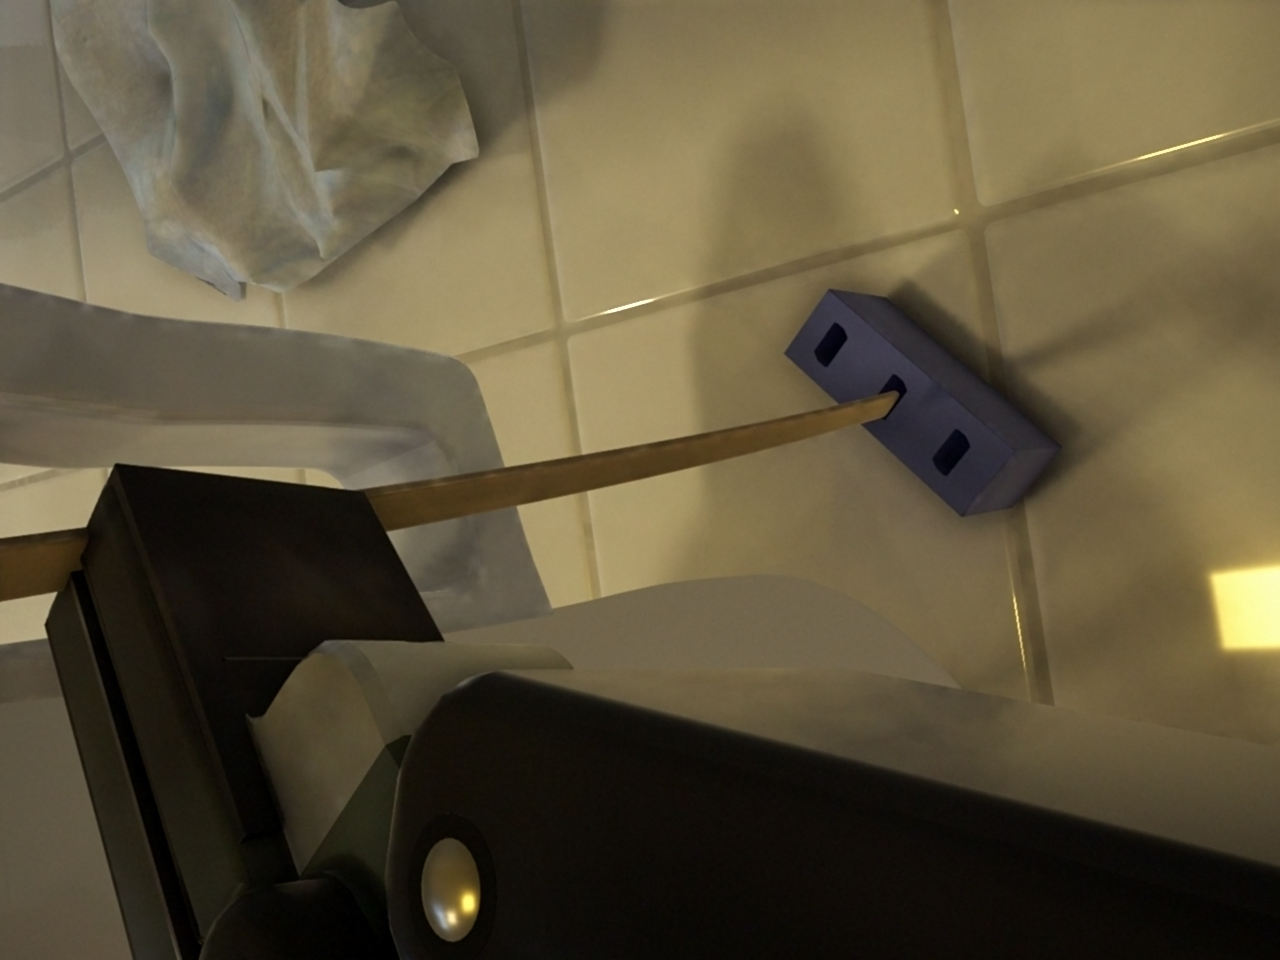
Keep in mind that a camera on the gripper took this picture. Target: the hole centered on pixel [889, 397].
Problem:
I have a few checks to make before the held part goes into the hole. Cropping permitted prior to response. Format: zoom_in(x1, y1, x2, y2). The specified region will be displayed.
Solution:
zoom_in(770, 310, 970, 510)
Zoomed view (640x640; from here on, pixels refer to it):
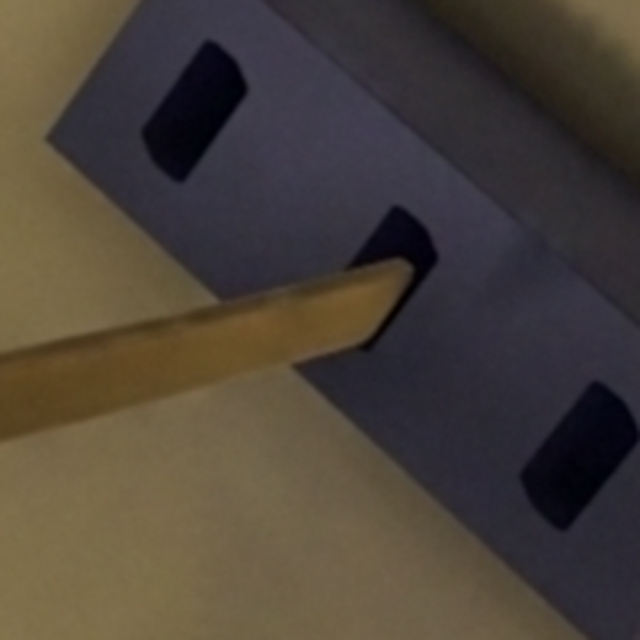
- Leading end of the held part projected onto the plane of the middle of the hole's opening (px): [476, 299]

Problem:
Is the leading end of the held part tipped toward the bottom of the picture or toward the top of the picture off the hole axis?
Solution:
Up

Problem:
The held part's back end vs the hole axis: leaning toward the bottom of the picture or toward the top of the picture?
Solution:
Down

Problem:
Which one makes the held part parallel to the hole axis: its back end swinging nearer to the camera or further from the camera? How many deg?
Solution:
5 degrees further
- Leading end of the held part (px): [384, 299]

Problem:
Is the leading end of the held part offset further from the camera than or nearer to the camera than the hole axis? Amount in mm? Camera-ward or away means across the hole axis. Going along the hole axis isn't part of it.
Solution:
6.2 mm nearer

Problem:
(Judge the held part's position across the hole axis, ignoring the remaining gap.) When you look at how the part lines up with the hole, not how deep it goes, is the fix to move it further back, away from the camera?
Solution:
Yes
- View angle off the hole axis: 26 degrees
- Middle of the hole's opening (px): [380, 278]

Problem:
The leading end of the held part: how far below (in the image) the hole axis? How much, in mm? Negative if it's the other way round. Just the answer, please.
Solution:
+1.2

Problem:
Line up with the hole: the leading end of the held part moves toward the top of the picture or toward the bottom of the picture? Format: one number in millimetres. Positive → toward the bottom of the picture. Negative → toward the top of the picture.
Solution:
-1.2
